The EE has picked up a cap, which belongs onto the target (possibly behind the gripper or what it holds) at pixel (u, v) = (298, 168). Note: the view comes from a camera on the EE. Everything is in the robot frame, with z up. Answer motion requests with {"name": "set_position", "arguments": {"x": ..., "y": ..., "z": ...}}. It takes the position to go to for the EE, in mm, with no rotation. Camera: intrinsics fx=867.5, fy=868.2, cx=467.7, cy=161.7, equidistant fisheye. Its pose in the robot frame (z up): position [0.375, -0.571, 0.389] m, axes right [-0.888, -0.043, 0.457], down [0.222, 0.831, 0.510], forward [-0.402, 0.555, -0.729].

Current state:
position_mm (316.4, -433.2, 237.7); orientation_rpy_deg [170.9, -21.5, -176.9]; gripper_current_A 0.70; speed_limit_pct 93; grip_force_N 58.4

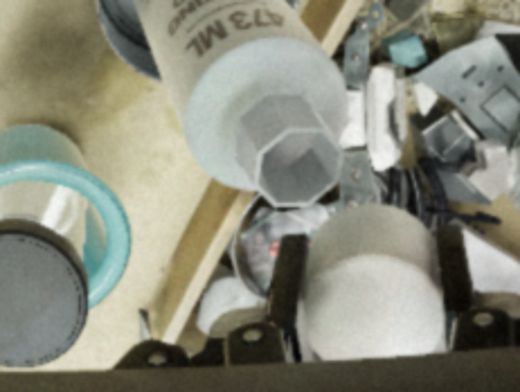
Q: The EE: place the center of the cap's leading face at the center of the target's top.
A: {"name": "set_position", "arguments": {"x": 322.4, "y": -438.3, "z": 198.8}}

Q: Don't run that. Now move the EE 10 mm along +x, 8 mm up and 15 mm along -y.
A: {"name": "set_position", "arguments": {"x": 326.4, "y": -448.2, "z": 245.7}}

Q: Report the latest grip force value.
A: 58.4 N
